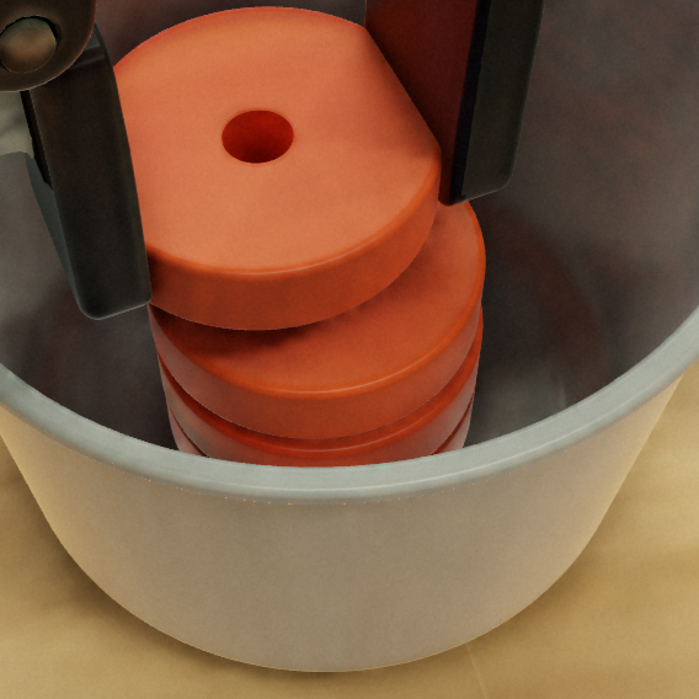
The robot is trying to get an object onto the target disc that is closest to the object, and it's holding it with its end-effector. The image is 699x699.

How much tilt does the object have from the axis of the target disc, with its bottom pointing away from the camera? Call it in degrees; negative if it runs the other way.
-1.2
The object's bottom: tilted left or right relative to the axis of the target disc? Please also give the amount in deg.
0.9° left
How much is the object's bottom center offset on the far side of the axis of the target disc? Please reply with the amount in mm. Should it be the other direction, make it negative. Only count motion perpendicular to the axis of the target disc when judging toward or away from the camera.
2.5
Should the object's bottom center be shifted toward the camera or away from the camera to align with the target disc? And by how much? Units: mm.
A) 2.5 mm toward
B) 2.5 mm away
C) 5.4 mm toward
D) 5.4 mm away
A
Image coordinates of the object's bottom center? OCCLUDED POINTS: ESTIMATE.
(258, 193)
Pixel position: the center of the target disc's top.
(309, 251)
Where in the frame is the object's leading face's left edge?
(86, 201)
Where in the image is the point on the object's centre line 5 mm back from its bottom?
(257, 163)
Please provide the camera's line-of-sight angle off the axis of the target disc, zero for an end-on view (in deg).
36.8
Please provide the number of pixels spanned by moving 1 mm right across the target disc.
9.2
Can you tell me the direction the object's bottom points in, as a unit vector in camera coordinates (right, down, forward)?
[0.15, 0.56, 0.81]
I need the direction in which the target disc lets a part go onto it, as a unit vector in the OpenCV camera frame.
[0.17, 0.54, 0.82]
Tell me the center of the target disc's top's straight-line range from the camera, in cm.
17.2 cm
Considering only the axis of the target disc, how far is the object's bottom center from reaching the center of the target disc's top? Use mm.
7.5 mm
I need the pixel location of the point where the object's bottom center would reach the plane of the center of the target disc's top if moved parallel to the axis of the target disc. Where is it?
(260, 235)
